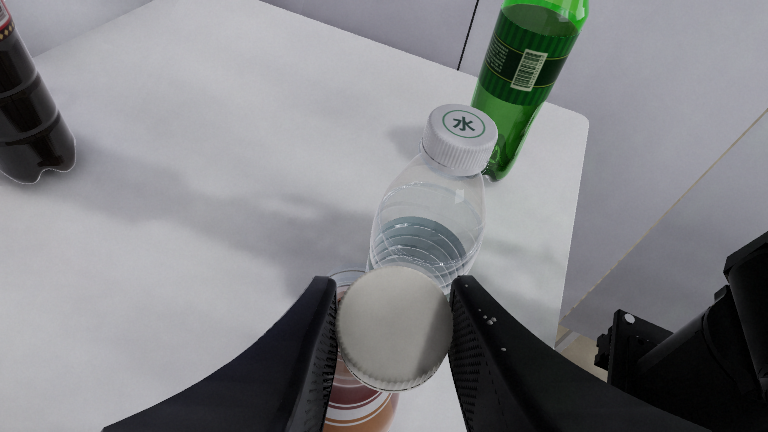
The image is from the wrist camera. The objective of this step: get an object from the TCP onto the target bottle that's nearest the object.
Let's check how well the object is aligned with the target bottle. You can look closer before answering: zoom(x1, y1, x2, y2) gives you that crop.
zoom(270, 172, 530, 432)
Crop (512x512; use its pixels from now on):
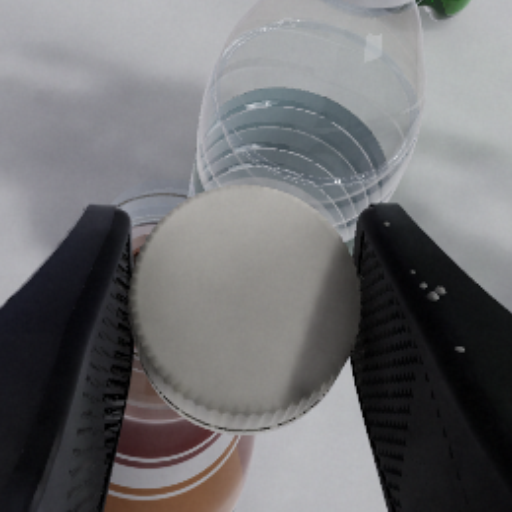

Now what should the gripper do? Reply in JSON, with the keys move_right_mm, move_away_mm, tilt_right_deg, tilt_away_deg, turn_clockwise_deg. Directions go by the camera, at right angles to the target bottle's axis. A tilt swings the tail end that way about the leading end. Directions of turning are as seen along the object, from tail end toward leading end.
{"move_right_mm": -13.4, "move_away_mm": 14.1, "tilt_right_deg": 4, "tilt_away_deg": 11, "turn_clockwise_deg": 0}
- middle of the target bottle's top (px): (172, 241)
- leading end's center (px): (241, 320)
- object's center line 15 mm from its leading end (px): (245, 291)
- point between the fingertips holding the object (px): (243, 254)
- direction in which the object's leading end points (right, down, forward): [-0.01, 0.50, 0.87]
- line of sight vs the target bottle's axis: 30°
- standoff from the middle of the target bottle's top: 7.5 mm
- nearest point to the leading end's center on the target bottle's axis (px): (176, 218)
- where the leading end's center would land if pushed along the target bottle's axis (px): (234, 341)
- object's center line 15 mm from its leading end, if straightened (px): (258, 272)
